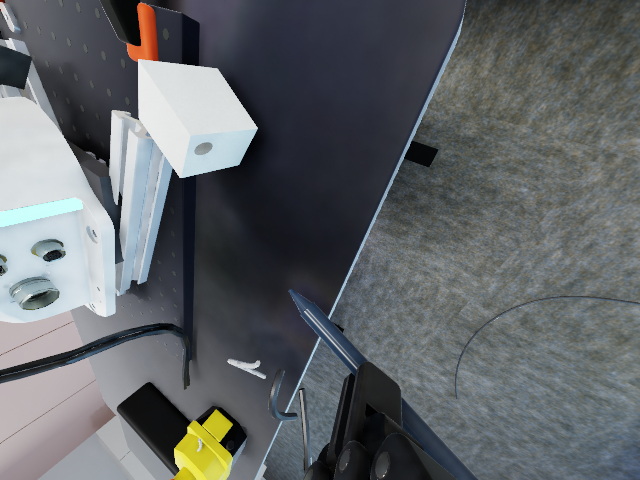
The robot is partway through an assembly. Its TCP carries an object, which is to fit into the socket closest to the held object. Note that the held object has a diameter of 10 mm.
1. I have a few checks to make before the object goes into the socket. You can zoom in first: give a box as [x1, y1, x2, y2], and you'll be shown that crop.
[110, 100, 430, 420]
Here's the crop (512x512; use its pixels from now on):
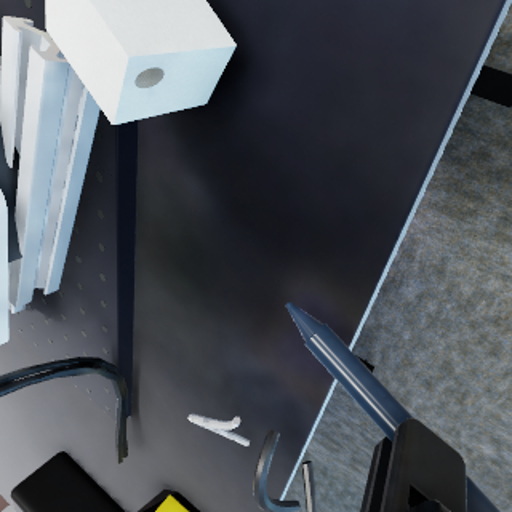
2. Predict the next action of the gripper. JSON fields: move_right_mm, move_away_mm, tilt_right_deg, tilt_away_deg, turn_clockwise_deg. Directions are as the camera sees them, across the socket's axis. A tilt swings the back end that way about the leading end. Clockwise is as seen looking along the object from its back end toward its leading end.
{"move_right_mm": 4.8, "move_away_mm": 2.3, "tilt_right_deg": -8, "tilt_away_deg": 18, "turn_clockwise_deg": 0}
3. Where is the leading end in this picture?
x=287, y=303
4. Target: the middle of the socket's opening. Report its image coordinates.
x=149, y=78
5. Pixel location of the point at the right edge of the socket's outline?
x=163, y=71
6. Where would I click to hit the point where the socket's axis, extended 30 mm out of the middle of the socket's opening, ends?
x=198, y=148
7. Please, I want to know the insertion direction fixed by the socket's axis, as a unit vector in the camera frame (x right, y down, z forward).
[-0.56, -0.83, -0.03]
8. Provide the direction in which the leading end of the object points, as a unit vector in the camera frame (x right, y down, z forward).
[-0.70, -0.67, 0.24]
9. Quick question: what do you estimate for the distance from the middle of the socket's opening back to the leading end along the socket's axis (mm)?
93.5
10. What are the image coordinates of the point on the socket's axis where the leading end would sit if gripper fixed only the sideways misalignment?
x=298, y=294
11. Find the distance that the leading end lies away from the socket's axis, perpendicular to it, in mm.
5.3
